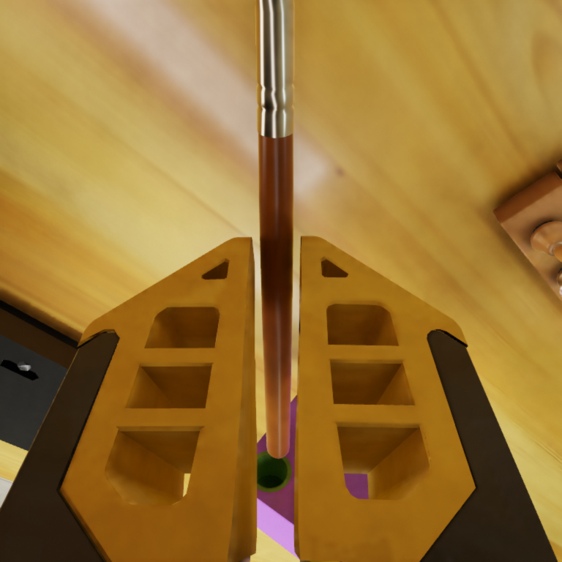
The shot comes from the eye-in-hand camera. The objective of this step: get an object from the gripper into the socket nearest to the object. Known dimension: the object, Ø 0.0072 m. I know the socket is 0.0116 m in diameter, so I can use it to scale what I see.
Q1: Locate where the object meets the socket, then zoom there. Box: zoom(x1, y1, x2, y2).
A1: zoom(210, 380, 340, 510)
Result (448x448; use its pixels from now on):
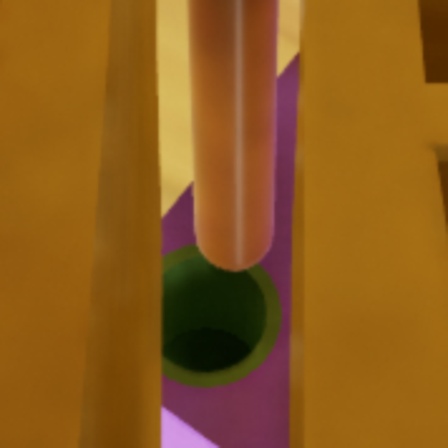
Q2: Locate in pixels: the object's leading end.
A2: (234, 243)
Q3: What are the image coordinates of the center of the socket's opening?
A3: (206, 312)
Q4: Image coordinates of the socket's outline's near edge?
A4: (204, 372)
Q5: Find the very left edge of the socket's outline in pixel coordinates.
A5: (145, 312)
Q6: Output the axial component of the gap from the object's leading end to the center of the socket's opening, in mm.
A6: 9.7 mm
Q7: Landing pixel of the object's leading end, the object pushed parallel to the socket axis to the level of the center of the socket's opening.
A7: (233, 296)
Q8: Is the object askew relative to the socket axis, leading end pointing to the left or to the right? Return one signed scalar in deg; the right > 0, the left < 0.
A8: 1
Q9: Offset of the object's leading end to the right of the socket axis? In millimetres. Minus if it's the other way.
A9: 2.6
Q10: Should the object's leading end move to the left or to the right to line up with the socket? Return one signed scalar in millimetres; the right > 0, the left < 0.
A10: -2.6
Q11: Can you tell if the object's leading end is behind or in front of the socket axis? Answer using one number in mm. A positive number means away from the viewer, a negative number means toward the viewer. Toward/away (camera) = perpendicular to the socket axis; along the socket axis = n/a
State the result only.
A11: 1.7
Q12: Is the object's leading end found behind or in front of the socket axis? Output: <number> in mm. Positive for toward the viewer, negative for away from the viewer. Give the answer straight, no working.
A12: -1.7
